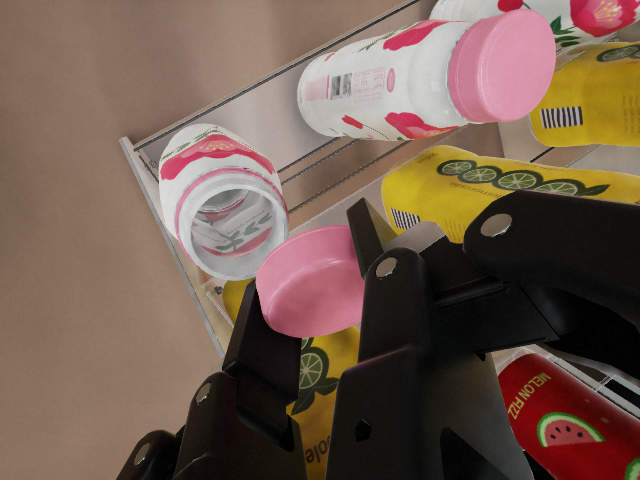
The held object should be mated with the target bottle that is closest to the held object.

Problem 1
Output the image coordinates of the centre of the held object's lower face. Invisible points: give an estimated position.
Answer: (320, 271)
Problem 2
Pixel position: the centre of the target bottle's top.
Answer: (239, 234)
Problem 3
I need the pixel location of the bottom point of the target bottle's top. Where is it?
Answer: (243, 281)
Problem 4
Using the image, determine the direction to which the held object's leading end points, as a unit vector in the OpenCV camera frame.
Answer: [-0.28, -0.71, 0.65]
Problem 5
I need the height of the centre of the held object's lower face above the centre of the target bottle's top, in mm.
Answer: 19.7 mm
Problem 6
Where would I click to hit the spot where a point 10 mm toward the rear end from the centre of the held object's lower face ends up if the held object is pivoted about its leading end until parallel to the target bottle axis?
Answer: (332, 285)
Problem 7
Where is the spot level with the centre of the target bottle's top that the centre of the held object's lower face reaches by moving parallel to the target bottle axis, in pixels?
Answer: (301, 250)
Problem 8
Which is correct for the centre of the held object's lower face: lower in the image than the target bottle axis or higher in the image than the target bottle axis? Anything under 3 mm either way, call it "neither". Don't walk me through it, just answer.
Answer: Lower
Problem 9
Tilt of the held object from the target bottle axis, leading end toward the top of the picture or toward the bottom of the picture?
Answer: Up
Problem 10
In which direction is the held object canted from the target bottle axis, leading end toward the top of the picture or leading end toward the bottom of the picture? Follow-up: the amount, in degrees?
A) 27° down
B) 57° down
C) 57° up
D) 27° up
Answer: D
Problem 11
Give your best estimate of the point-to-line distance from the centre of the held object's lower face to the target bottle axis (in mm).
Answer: 23.2 mm
